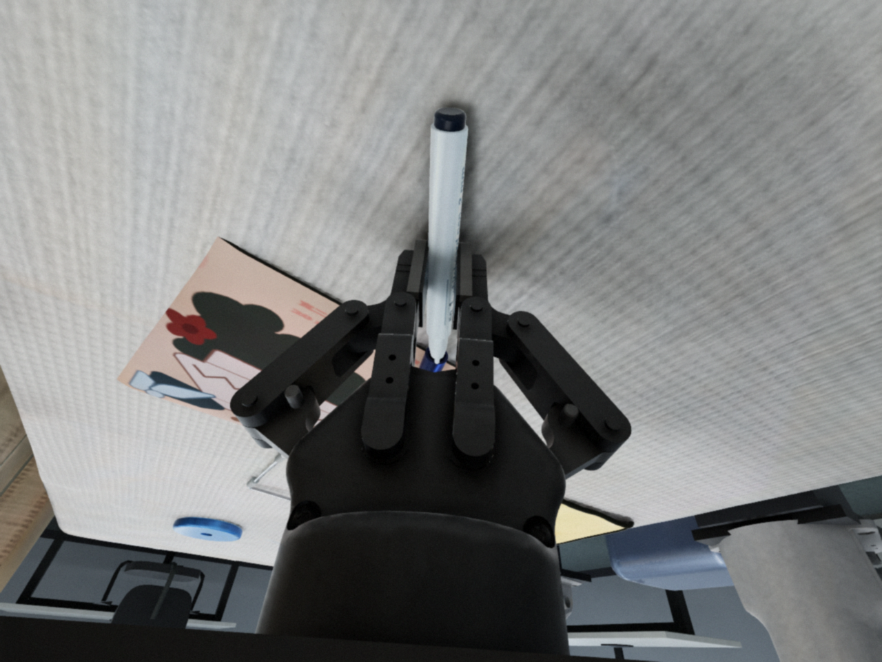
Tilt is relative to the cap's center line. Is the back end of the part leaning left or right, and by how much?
Left, 14°

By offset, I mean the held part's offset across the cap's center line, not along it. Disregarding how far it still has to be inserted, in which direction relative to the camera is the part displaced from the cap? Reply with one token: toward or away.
toward
